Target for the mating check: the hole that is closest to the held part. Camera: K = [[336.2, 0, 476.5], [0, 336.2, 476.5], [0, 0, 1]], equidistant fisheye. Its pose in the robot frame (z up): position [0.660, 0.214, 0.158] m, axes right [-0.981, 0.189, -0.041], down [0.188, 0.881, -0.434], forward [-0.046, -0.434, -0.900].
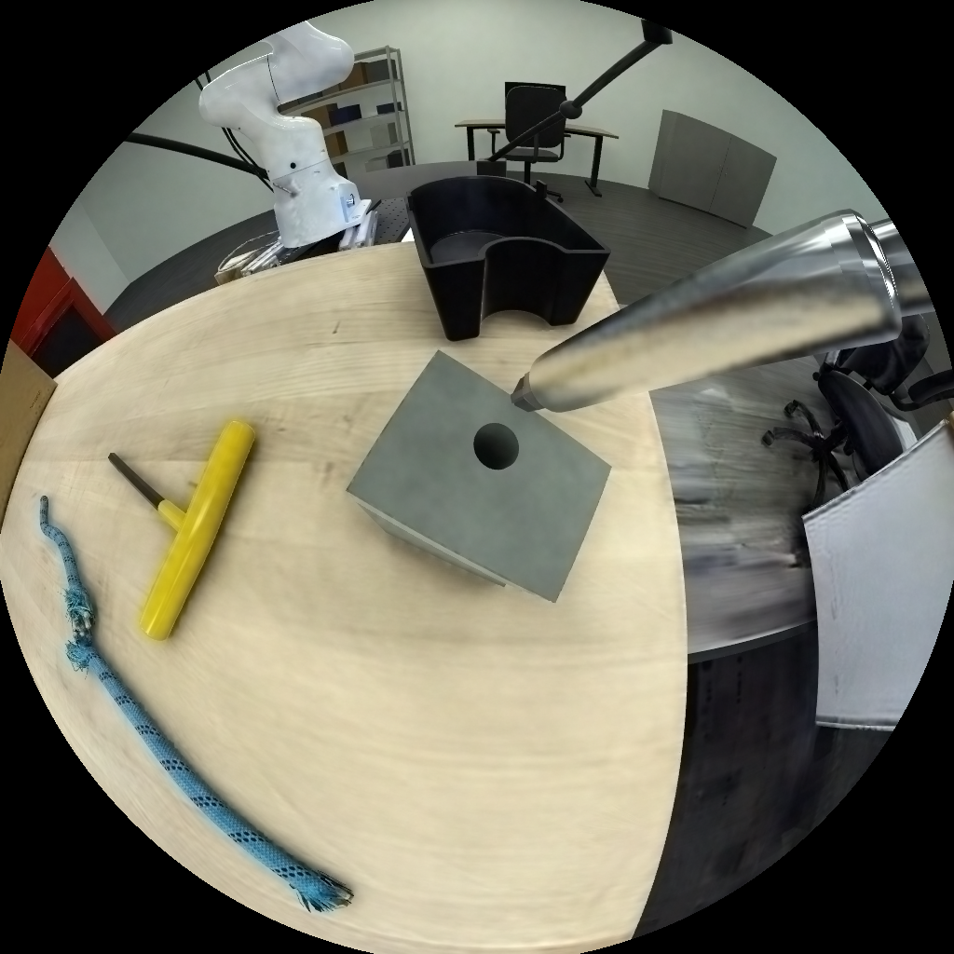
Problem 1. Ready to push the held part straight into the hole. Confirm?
No. Tilt the held part's back end 3 degrees left and 9 degrees up in the image, pivoting on its leading end. Move the held part 3 mm right and 5 mm down in the image. Then slide it straight in.

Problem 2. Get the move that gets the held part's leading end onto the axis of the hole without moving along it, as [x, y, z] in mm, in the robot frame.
[-1.9, 4.8, -2.4]

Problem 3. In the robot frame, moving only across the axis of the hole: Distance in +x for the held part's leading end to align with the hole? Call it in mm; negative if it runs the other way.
-2

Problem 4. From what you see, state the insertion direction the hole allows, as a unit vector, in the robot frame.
[0.27, -0.34, -0.90]

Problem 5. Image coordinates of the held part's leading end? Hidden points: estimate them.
(515, 399)

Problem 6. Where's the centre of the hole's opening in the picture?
(496, 446)

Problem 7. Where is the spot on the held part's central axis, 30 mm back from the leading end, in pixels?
(623, 355)

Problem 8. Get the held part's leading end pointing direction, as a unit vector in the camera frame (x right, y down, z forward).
[-0.34, -0.01, 0.94]

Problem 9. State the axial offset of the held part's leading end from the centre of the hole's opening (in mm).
19 mm

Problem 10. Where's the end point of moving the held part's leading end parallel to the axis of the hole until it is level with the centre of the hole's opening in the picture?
(485, 426)
